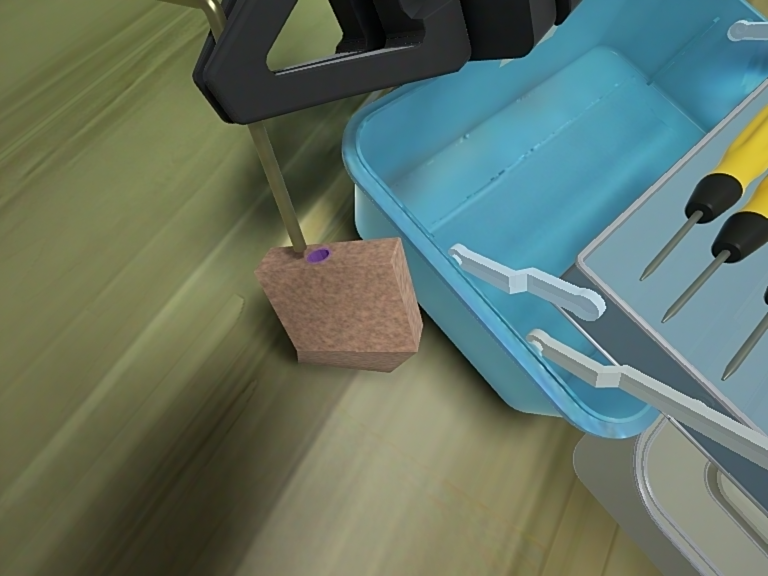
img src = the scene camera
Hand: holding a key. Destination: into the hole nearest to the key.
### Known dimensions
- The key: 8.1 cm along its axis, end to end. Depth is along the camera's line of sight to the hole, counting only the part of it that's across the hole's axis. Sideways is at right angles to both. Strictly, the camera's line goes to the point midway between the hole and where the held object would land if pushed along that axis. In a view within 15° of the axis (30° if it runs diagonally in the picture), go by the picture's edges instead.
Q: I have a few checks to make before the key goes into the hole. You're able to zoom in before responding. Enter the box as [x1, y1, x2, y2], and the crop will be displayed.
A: [230, 150, 380, 300]
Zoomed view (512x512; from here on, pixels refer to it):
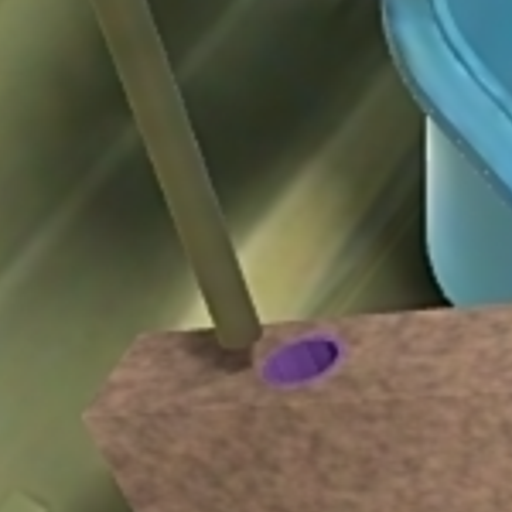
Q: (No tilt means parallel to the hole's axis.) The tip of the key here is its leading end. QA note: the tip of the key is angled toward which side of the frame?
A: Left
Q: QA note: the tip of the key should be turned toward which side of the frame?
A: Right
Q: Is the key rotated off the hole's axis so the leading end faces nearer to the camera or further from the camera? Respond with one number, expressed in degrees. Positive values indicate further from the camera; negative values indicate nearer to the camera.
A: -2
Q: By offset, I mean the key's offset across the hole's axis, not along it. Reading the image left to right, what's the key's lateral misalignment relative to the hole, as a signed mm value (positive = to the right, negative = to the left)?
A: -4.7 mm
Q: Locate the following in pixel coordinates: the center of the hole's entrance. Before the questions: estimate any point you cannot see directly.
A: (303, 360)
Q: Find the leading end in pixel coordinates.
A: (242, 337)
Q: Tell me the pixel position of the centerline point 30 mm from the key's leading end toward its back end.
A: (133, 47)
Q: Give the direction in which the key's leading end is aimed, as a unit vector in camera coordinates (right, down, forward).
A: [0.20, 0.79, 0.57]
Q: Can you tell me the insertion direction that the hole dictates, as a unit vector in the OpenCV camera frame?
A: [0.24, 0.75, 0.61]
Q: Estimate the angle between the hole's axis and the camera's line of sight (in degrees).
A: 59 deg
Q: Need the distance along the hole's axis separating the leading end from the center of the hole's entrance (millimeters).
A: 4.1 mm
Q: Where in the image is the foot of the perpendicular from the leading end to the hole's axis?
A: (290, 327)
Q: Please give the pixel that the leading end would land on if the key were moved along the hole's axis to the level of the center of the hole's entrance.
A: (256, 370)
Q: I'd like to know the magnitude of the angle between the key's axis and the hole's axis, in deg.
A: 4 deg
